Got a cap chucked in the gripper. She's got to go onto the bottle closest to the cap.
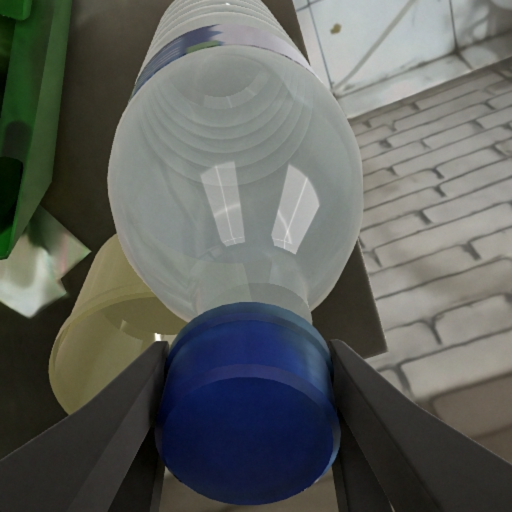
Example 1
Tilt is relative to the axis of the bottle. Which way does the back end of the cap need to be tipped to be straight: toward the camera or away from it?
The back end needs to be tipped away from the camera.
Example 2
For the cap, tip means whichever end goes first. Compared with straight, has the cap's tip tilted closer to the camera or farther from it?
Farther from the camera.
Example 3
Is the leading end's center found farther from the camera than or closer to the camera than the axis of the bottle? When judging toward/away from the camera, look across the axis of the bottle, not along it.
farther
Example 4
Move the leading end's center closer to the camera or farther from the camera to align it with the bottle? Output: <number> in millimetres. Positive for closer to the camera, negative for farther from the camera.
2.5
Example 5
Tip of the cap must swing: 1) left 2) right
1
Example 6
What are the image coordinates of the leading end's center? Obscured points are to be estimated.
(249, 374)
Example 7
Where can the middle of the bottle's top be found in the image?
(255, 329)
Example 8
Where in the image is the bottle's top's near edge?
(250, 282)
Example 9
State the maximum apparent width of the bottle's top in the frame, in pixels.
115 px
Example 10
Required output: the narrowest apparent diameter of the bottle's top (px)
86 px
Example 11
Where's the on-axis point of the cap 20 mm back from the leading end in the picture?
(247, 445)
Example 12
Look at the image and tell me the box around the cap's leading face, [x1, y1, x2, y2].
[166, 302, 332, 436]
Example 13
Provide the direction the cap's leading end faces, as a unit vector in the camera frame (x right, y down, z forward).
[0.01, -0.43, 0.90]
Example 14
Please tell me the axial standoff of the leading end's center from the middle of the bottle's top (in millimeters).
11.1 mm
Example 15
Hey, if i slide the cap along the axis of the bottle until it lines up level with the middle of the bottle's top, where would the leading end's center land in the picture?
(245, 338)
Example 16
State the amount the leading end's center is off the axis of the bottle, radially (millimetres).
3.6 mm
